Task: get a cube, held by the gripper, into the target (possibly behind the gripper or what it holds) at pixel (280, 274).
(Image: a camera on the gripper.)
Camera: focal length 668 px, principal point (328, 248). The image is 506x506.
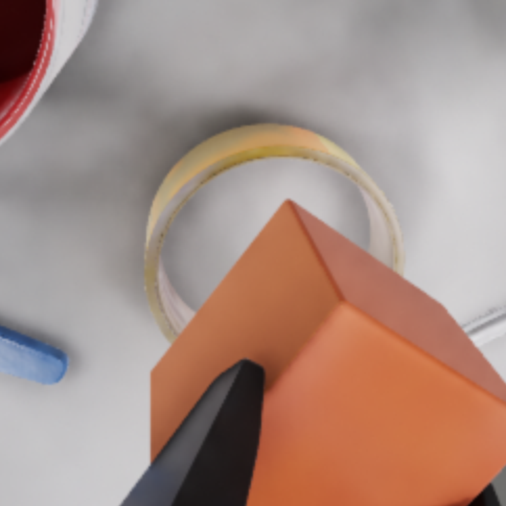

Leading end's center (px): (301, 337)
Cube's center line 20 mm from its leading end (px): (320, 386)
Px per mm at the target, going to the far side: 2.6
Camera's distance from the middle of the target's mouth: 22.4 cm
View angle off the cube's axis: 34°
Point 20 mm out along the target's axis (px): (290, 303)
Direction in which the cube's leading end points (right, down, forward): [-0.24, -0.40, 0.88]
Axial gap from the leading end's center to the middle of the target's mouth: 63.7 mm
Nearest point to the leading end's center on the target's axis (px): (319, 388)
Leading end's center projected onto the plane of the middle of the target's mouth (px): (265, 233)

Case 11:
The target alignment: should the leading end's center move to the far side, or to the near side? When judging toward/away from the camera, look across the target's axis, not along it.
Far side

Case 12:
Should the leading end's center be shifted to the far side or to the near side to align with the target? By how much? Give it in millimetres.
16.1 mm to the far side

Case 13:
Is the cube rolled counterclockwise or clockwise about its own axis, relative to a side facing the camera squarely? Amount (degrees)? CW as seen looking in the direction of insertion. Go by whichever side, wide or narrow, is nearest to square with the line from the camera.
34° counterclockwise
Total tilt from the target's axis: 1°
